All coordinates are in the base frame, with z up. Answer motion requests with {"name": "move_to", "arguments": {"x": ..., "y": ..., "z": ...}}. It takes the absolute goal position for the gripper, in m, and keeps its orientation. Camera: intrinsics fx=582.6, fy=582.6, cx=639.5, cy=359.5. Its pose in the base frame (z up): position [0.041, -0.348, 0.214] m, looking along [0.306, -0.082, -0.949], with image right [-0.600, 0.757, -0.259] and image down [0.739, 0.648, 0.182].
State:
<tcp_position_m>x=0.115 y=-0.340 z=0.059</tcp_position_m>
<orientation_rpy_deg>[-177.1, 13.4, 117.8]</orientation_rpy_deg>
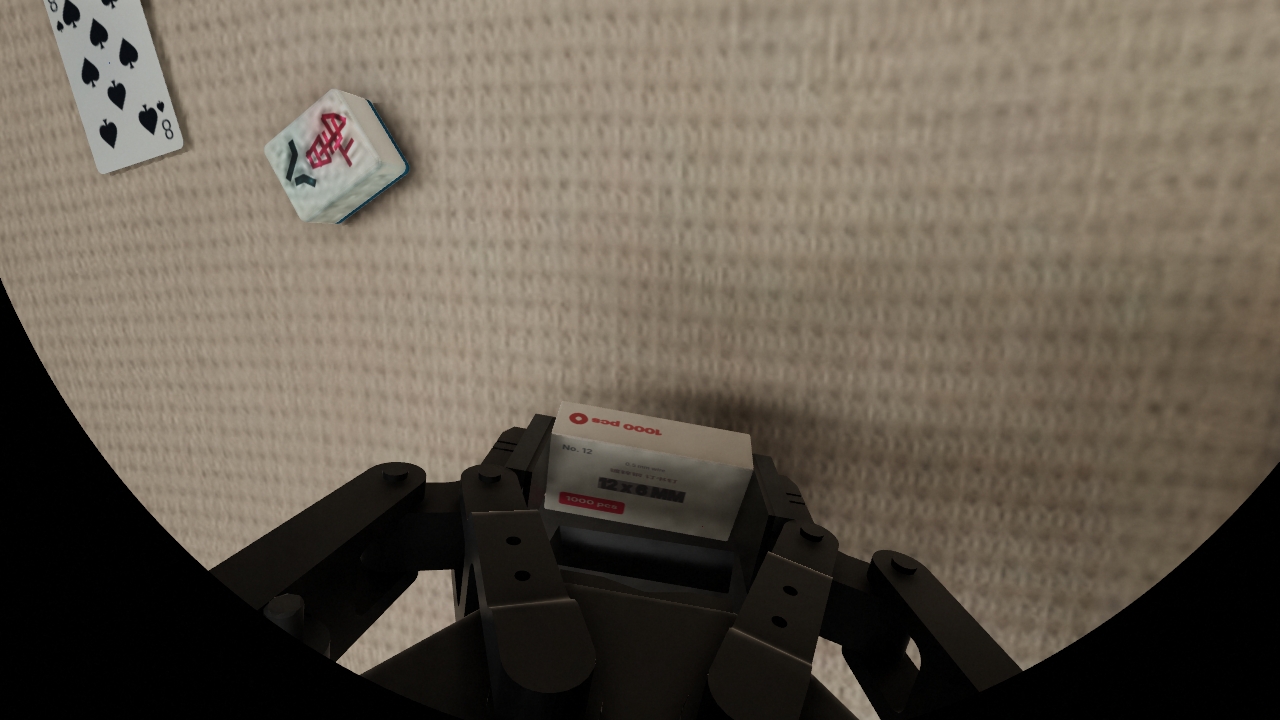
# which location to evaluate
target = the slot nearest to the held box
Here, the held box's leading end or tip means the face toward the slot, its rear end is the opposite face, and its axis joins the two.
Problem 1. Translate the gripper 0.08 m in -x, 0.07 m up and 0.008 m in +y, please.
{"name": "move_to", "arguments": {"x": 0.035, "y": -0.332, "z": 0.129}}
